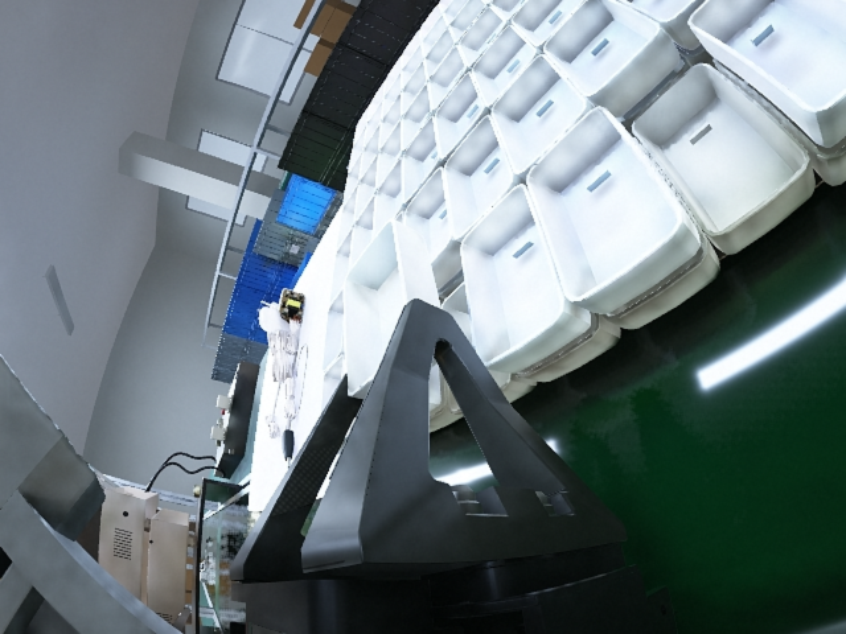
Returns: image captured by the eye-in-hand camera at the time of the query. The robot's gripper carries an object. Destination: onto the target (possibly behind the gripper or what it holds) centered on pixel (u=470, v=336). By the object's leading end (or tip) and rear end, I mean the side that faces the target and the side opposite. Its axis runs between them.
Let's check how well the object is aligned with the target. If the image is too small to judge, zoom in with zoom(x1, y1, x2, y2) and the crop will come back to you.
zoom(320, 220, 660, 560)
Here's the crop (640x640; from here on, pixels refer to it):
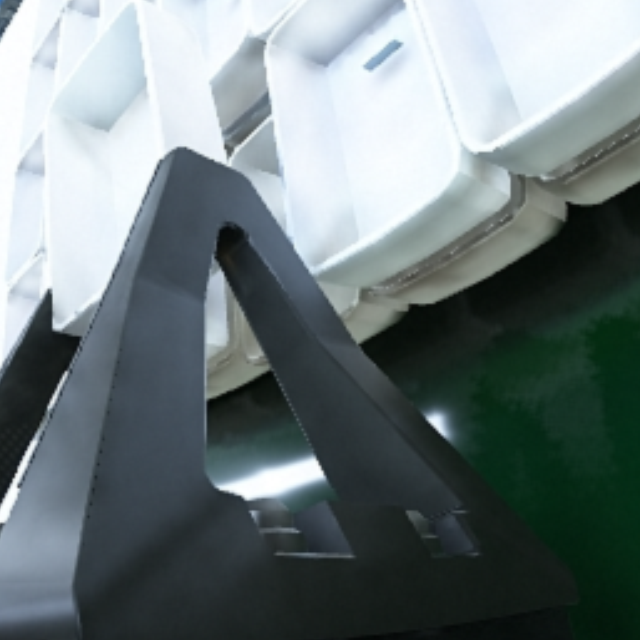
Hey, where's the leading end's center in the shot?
x=171, y=181
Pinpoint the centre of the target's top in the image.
x=284, y=218
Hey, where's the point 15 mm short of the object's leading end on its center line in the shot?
x=105, y=158
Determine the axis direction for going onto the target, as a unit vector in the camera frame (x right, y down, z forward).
[0.84, 0.27, 0.47]
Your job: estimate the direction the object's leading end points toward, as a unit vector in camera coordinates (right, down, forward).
[0.80, 0.29, 0.53]
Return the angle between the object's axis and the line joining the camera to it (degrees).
60°
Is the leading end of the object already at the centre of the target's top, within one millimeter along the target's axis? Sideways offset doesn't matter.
No
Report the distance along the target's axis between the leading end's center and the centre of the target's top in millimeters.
31.6 mm
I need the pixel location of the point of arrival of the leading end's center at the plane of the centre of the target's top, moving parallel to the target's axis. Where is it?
x=296, y=220
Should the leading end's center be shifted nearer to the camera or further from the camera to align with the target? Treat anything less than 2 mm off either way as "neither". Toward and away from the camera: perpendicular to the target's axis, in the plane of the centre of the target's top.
Further
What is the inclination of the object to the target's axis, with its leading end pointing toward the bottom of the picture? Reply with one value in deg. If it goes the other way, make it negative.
+2
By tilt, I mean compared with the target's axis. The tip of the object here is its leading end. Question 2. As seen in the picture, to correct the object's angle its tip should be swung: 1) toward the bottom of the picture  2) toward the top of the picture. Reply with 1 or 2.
2
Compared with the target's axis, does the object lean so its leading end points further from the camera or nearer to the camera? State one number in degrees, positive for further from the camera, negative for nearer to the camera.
+4
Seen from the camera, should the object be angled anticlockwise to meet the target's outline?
No
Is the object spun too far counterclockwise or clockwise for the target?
Counterclockwise
